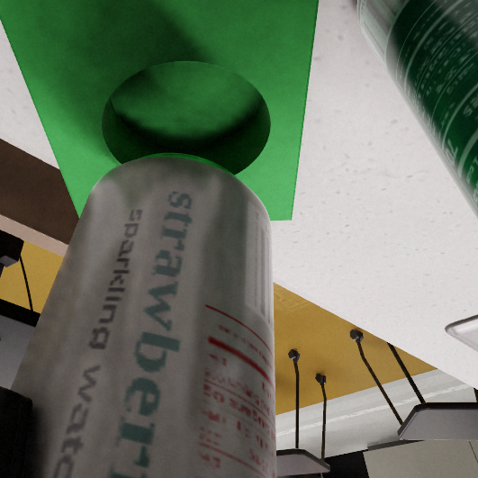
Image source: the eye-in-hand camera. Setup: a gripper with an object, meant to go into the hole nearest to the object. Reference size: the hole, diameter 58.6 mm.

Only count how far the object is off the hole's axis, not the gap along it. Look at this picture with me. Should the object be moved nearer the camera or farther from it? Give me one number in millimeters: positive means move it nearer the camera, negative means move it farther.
+10.3 mm
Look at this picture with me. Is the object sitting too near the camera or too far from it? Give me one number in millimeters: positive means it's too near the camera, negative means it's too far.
-10.3 mm
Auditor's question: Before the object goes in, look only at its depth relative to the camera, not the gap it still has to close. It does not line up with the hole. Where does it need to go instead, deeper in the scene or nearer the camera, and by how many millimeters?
Nearer the camera, 10.3 mm
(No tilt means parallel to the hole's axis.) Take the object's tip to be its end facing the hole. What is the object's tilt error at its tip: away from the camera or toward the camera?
The tip is off by 1.7° away from the camera.
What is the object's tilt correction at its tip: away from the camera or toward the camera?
The tip needs 1.7° toward the camera.
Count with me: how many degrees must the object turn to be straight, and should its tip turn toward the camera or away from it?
1.7 degrees, toward the camera.
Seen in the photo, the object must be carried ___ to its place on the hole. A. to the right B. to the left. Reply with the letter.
A
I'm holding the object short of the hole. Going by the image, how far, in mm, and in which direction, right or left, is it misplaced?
1.5 mm, left
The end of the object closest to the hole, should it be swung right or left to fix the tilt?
It should be swung left.
